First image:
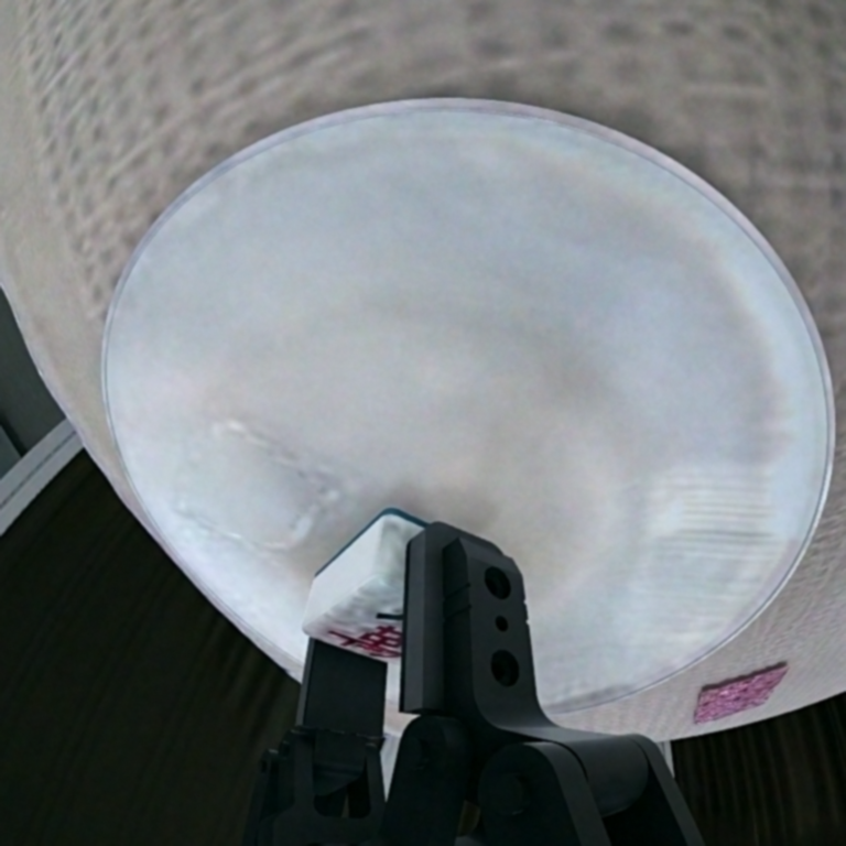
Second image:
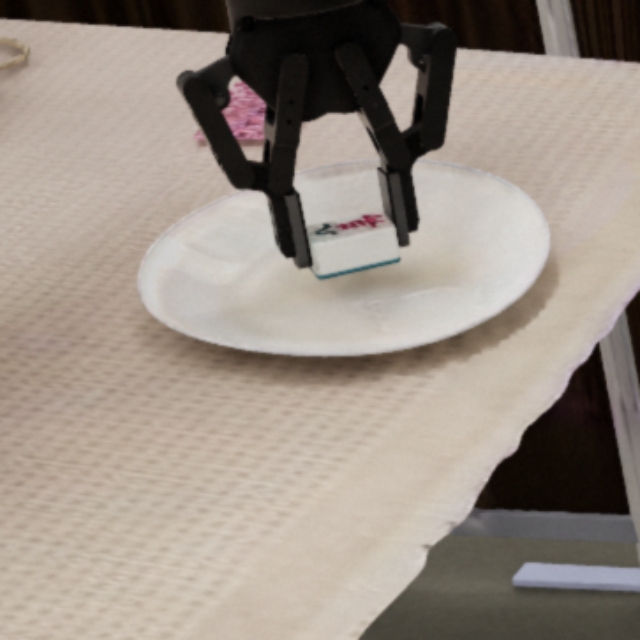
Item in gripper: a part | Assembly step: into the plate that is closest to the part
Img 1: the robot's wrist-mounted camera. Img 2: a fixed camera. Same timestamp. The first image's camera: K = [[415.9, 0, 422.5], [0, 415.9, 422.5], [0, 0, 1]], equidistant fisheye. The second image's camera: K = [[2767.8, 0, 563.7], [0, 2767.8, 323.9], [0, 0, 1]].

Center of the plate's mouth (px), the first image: (411, 550)
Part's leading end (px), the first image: (401, 567)
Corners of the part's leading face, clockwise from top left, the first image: (312, 574), (390, 500), (505, 555), (409, 612)
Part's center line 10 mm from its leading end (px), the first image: (397, 601)
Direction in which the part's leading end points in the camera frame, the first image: [0.07, -0.62, 0.78]
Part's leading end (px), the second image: (353, 262)
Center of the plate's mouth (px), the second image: (350, 272)
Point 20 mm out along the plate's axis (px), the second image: (345, 235)
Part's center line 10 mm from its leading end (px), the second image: (349, 243)
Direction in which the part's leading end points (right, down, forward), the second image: [0.14, 0.93, 0.33]
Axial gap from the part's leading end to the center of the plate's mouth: 0.0053 m
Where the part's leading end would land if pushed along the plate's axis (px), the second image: (354, 272)
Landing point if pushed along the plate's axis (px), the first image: (406, 552)

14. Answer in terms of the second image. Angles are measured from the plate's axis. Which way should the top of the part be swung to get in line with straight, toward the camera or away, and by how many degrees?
Toward the camera, 7°

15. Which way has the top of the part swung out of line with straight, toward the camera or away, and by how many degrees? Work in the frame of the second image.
Away from the camera, 7°

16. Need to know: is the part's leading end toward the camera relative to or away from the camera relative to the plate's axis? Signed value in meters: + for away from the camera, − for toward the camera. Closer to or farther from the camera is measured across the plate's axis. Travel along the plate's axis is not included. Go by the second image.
-0.0004

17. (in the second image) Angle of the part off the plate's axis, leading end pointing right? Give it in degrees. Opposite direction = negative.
+3

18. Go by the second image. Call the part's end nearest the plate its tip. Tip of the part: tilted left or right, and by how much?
Right by 3°

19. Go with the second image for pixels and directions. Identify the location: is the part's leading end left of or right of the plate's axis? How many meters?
0.0019 m right

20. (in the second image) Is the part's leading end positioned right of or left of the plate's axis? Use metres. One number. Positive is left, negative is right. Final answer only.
-0.0019

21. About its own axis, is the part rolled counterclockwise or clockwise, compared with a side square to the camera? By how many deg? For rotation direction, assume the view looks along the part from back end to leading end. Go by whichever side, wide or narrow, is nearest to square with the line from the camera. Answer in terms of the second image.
9 deg counterclockwise

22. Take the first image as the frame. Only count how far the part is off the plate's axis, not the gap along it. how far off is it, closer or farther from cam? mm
farther, 1.3 mm
